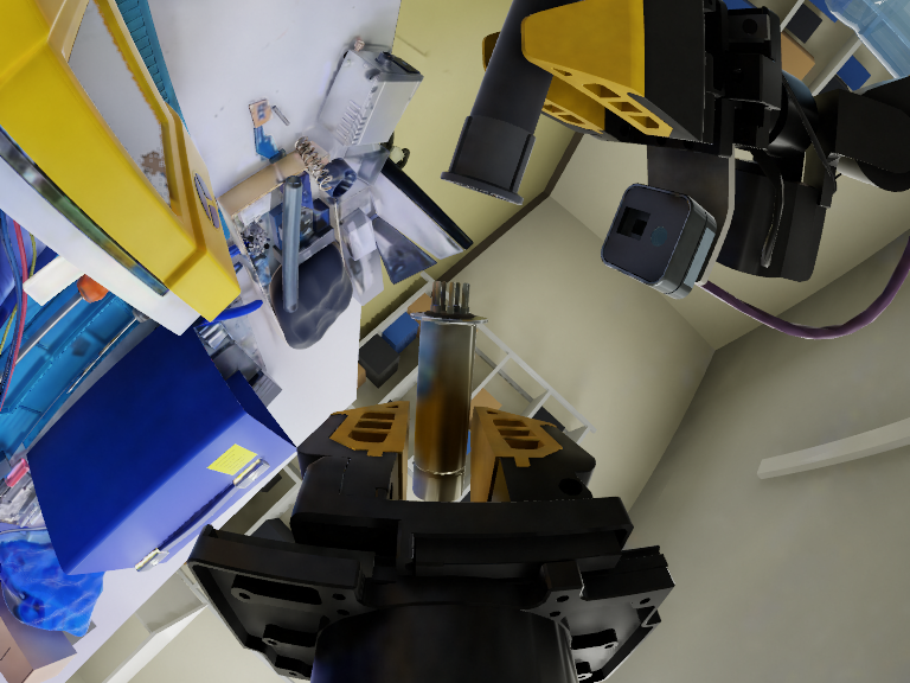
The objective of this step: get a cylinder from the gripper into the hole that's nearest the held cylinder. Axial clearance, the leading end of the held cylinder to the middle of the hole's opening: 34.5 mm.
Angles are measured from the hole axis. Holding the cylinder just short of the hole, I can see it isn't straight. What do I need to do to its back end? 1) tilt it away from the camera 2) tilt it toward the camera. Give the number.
1
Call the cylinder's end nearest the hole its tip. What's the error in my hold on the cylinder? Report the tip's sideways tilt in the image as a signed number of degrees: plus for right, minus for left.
-14°
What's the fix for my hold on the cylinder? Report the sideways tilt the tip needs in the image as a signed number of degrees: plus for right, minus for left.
14°
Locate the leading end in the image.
[451, 281]
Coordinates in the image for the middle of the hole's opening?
[480, 191]
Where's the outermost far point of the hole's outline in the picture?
[480, 192]
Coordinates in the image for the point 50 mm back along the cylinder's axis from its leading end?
[442, 413]
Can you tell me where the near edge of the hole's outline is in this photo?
[481, 190]
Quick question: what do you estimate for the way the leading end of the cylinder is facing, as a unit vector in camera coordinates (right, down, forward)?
[0.07, -0.99, -0.14]
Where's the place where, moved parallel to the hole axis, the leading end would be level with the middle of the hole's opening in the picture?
[482, 192]
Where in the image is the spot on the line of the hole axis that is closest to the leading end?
[450, 282]
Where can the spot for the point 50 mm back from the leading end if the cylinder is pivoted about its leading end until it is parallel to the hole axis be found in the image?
[413, 397]
